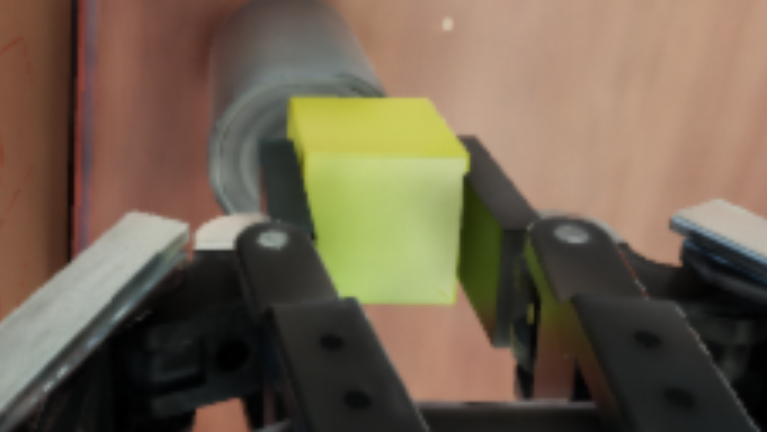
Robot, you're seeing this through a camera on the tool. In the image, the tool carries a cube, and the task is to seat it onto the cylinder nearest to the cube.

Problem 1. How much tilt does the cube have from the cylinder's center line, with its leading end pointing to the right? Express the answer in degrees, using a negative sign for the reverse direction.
-1

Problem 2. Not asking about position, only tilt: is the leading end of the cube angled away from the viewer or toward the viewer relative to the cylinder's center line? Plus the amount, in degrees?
Away, 2°

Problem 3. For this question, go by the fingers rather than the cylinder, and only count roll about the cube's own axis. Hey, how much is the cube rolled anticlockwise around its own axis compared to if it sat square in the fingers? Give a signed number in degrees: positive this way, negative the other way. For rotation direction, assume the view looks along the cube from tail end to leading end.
-2

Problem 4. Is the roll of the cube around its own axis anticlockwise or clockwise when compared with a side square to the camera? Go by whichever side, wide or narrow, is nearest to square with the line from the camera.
Clockwise
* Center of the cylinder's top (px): (308, 162)
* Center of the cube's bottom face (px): (354, 163)
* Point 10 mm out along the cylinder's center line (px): (313, 184)
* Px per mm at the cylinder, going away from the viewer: 4.2
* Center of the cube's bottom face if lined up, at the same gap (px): (309, 165)
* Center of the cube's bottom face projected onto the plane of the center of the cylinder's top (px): (353, 160)
